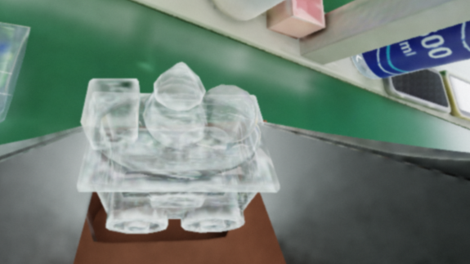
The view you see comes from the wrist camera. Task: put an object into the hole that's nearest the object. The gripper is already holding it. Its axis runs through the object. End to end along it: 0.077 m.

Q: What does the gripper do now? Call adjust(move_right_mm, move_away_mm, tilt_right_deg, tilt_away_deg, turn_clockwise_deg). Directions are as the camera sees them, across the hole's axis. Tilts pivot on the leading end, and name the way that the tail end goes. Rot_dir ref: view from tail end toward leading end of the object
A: adjust(-5.7, 0.3, -2, 10, 0)
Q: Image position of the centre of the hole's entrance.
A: (160, 194)
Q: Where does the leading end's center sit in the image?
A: (173, 188)
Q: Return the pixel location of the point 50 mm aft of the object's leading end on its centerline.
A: (173, 127)
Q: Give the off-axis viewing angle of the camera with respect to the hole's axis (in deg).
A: 28°
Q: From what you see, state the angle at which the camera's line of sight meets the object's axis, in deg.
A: 18°
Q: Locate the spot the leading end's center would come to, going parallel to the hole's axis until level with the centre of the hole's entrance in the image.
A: (173, 192)
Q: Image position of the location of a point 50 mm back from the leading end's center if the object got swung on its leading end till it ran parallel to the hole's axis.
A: (165, 104)
